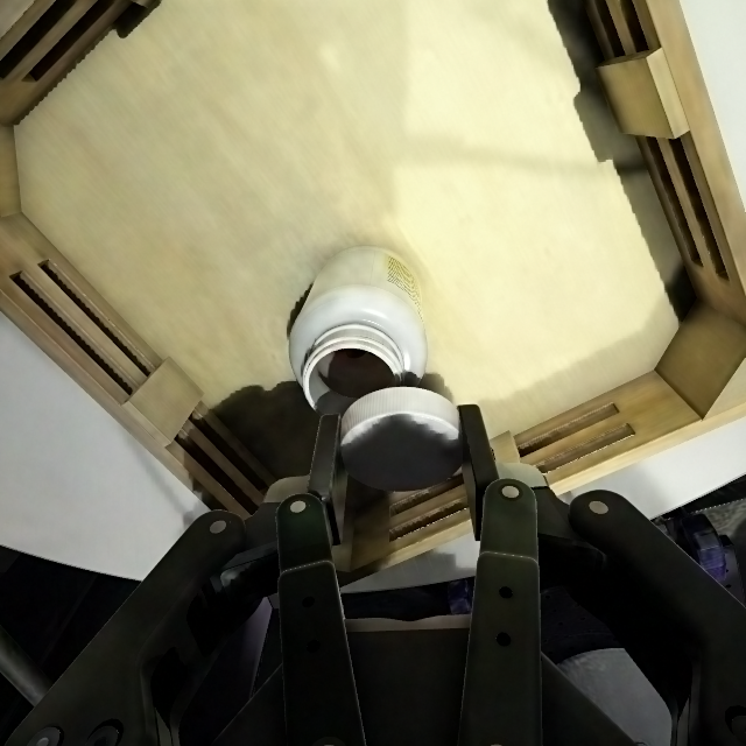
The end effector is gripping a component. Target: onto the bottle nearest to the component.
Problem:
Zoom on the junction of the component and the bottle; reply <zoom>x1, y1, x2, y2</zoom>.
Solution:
<zoom>220, 250, 580, 610</zoom>
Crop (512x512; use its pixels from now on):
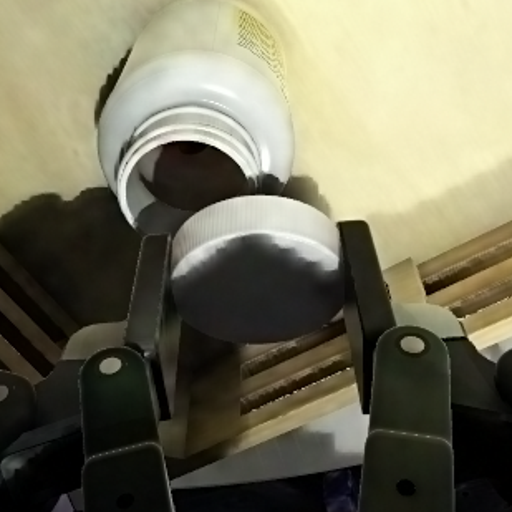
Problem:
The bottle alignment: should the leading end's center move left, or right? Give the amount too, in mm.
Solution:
Left, 17.8 mm
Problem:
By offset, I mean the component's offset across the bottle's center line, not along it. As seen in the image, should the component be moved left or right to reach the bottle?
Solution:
Left
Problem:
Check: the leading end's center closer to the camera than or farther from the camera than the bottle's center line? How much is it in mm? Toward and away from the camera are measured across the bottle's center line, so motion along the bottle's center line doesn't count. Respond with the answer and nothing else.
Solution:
Farther, 5.0 mm
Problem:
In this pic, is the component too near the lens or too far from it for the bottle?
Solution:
Too far
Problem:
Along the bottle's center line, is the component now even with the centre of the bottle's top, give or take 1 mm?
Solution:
No
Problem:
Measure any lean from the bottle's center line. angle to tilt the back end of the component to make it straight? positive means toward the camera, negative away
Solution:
+14°
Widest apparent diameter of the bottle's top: 139 px
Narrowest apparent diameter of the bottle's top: 120 px
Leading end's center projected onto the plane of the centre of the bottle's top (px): [256, 219]
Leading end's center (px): [257, 256]
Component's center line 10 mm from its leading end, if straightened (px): [257, 282]
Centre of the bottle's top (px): [187, 197]
